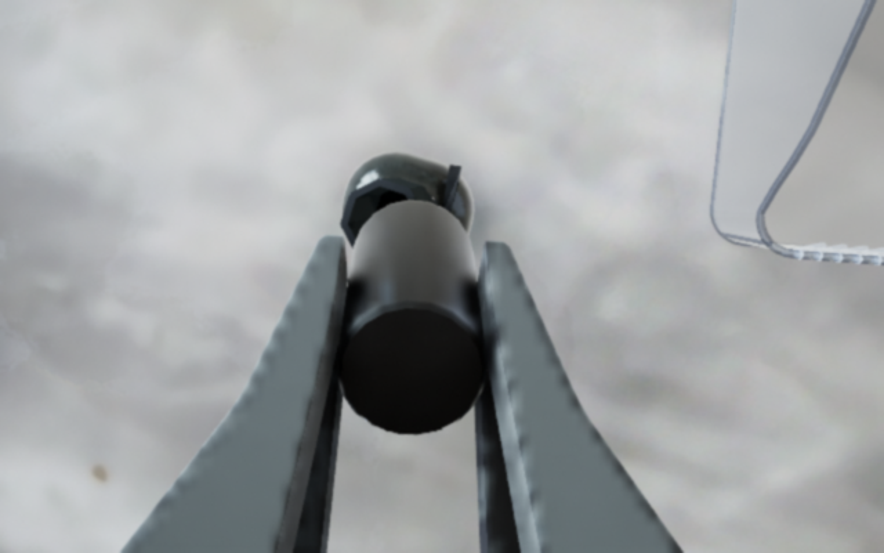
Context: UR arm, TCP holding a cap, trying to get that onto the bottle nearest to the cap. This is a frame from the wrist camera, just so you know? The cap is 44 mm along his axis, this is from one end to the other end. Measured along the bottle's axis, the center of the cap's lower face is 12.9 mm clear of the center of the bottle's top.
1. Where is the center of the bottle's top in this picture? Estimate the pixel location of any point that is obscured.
(382, 221)
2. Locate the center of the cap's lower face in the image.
(413, 257)
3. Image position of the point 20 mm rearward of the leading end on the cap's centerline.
(412, 300)
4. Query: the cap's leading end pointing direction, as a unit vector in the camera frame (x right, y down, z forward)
[-0.03, -0.34, 0.94]
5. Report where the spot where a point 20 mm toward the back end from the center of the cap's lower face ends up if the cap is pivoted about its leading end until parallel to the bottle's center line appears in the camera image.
(401, 269)
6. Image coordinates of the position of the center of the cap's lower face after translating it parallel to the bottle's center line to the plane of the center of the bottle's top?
(418, 251)
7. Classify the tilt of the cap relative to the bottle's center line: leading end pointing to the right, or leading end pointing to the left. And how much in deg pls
4 degrees left
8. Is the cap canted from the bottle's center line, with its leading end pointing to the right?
No
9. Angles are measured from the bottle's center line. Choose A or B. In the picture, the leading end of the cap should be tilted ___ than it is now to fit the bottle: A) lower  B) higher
A
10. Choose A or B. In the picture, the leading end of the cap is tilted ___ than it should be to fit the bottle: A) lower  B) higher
B
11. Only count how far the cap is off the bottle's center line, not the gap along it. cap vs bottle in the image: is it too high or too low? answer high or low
low
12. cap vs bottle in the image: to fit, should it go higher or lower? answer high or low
high
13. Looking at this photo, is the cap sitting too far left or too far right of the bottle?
It's sitting too far right.
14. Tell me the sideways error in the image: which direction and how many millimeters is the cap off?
Right, 6.8 mm
